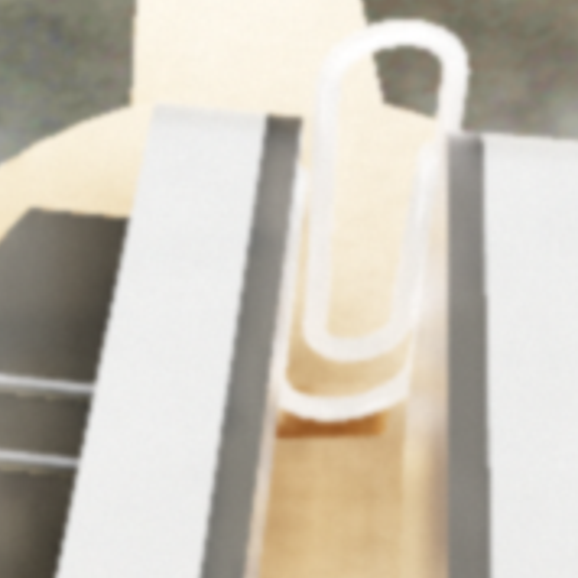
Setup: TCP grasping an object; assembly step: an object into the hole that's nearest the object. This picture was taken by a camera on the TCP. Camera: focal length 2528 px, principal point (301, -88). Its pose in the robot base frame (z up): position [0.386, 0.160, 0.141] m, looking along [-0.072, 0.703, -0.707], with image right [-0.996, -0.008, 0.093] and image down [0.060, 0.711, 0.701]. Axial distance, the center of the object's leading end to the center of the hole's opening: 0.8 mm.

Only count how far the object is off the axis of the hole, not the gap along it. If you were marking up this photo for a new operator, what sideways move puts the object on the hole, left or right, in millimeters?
Left, 2.8 mm

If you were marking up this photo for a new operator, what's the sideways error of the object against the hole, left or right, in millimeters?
Right, 2.8 mm

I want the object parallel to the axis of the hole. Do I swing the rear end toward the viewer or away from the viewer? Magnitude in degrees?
0 degrees

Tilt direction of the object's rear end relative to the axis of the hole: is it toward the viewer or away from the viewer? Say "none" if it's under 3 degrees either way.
none

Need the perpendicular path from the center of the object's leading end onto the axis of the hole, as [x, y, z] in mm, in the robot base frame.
[2.7, -0.2, -0.9]

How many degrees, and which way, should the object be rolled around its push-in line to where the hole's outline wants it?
5° clockwise.

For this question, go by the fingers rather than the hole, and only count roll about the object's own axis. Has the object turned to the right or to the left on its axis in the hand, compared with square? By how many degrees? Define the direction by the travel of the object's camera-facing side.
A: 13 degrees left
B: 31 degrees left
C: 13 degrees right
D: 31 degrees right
C

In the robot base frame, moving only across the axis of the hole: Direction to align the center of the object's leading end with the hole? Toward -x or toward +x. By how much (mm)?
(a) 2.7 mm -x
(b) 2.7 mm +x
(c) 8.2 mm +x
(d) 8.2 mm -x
b

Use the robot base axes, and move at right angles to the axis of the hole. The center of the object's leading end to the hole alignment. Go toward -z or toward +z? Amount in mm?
-z, 0.9 mm

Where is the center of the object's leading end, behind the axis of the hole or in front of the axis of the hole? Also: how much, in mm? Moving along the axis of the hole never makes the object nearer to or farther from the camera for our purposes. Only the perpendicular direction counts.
In front, 0.3 mm

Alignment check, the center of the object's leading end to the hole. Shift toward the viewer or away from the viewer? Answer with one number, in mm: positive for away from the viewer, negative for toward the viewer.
0.3

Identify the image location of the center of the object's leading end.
(341, 414)

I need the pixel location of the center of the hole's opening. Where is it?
(285, 411)

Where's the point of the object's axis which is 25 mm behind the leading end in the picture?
(379, 90)

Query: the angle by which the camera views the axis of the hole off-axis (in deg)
35 degrees

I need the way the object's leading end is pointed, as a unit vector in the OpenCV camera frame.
[-0.06, 0.71, 0.70]

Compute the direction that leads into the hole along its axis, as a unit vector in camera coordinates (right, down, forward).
[-0.08, 0.71, 0.70]

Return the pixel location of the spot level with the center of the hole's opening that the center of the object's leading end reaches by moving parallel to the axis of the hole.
(340, 424)
